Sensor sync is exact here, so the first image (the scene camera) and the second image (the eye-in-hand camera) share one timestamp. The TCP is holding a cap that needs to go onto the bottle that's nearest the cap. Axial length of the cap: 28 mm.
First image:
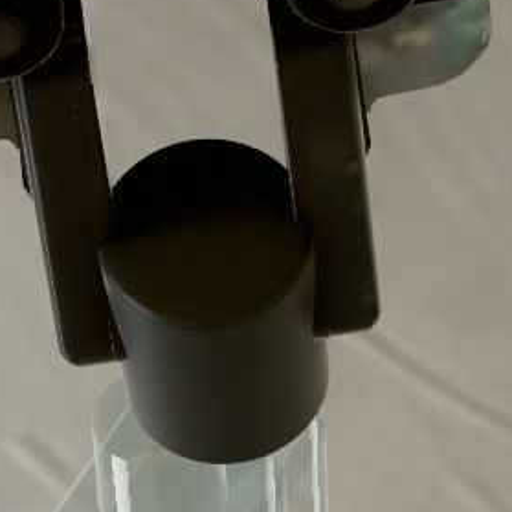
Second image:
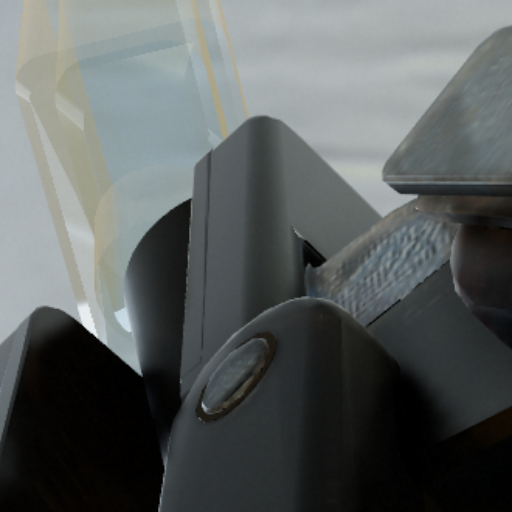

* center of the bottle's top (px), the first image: (157, 417)
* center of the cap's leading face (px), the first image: (226, 372)
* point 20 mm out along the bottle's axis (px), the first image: (147, 270)
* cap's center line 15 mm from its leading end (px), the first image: (214, 295)
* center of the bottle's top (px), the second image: (167, 284)
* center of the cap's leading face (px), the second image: (240, 278)
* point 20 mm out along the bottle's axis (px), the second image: (178, 405)
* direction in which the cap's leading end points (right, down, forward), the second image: [-0.17, -0.52, 0.84]
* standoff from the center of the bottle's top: 7 mm
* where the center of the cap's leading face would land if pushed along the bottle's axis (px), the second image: (234, 242)
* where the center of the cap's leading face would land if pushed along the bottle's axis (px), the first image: (228, 421)

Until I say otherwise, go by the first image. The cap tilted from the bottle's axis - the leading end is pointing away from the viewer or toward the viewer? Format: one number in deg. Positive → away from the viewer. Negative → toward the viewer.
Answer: 14.9

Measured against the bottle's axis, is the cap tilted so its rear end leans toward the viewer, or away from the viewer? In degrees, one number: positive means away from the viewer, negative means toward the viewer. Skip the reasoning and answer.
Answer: -14.9

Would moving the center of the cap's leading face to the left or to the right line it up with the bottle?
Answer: left

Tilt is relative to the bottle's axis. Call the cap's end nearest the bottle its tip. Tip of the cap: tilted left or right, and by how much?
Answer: Right by 3.0°

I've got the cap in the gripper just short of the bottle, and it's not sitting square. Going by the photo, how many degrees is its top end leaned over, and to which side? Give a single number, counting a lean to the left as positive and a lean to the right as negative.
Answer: 3.0°

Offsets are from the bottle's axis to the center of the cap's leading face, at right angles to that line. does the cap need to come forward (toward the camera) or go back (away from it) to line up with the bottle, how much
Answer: back, 1 mm

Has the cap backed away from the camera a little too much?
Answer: No

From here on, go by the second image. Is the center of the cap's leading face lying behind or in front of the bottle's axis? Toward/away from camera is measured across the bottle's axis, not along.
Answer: in front

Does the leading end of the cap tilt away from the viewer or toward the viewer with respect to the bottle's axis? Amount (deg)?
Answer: 13.9 degrees toward

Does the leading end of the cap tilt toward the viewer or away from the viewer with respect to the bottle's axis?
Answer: toward

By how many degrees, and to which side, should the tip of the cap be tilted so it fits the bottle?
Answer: 6.2° to the right

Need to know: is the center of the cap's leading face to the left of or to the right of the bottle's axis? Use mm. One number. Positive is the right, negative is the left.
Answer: 6

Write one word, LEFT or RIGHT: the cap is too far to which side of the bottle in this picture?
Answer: RIGHT
